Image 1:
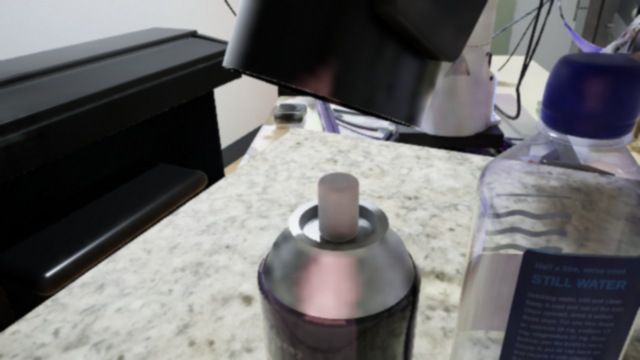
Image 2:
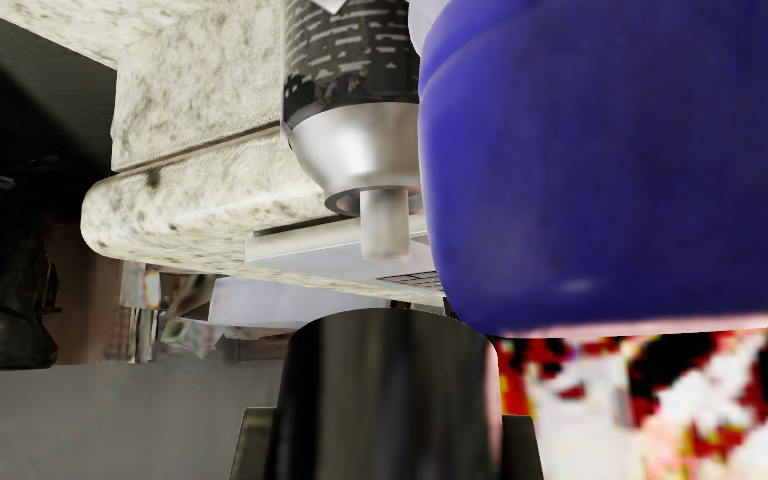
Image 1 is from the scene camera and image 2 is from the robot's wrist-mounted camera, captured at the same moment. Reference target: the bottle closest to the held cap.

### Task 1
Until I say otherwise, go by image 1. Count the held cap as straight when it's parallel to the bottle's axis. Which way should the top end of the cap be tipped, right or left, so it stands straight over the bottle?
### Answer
It should be tipped left.

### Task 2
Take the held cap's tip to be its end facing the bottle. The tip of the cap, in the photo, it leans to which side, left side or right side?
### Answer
left

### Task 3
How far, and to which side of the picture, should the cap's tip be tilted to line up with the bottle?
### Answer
18.6° to the right

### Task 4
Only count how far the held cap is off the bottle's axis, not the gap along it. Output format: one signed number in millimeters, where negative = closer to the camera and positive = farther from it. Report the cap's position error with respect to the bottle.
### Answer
-3.4

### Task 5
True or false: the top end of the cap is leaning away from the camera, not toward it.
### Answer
True

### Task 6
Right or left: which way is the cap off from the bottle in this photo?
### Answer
It's off to the left.

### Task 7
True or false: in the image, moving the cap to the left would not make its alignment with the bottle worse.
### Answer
False

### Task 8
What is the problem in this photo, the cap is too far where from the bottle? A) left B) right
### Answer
A
